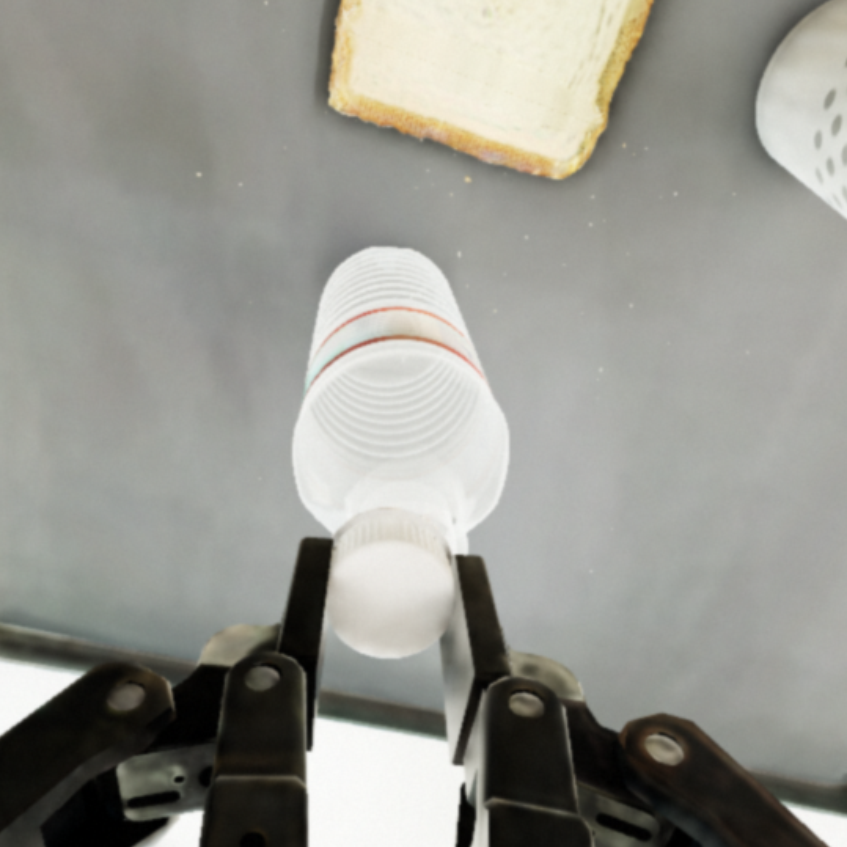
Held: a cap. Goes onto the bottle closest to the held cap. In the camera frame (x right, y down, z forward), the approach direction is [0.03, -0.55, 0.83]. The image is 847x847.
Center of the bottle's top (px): (406, 553)
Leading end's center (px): (387, 567)
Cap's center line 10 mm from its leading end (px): (389, 588)
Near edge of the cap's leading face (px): (383, 506)
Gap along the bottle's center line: 8.4 mm
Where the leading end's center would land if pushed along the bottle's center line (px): (386, 544)
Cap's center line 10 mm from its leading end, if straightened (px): (388, 597)
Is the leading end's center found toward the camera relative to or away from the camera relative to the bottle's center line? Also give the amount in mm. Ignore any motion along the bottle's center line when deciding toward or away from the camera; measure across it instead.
2.5 mm toward
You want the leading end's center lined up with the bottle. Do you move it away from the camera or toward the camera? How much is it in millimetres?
2.5 mm away
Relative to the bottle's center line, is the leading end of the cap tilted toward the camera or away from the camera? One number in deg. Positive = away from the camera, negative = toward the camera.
11
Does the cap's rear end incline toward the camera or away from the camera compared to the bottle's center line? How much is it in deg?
11° toward
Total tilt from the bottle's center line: 11°
